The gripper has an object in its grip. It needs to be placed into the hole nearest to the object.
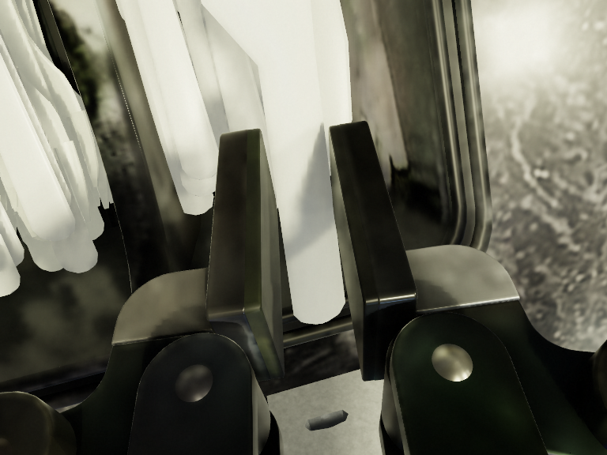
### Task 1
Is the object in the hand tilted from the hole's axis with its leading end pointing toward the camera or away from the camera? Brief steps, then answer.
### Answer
Leading end at [322, 320]
50 mm back along its center line: [294, 159]
If it were straight, that would be at [296, 184]
The difference has a component of 27.2 px away from the camera
At about 4.01 px/mm, that's 27.2 / 4.01 = 6.8 mm
Its back end leans asin(6.8 / 50) = 8° that way, so its leading end points toward the camera
So: toward
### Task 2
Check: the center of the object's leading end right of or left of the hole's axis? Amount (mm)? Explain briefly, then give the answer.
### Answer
Leading end at [322, 320], hole at [326, 421]
Gap along the axis ≈ 66.1 mm
Pushed straight in, it lands at [338, 405]
Its miss has a component of 14.4 px right
Scale that way ≈ 2.78 px/mm
Offset = 14.4 / 2.78 = 5.2 mm
So: right, 5.2 mm
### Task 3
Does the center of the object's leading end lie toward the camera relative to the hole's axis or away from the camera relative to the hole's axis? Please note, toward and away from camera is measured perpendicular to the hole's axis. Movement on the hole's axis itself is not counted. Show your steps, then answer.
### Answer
Leading end at [322, 320], hole at [326, 421]
Gap along the axis ≈ 66.1 mm
Pushed straight in, it lands at [338, 405]
Its miss has a component of 12.8 px away from the camera
Scale that way ≈ 2.86 px/mm
Offset = 12.8 / 2.86 = 4.5 mm
So: away
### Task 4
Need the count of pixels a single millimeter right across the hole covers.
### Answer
2.8
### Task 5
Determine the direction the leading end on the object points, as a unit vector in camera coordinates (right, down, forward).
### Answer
[0.13, 0.72, 0.68]
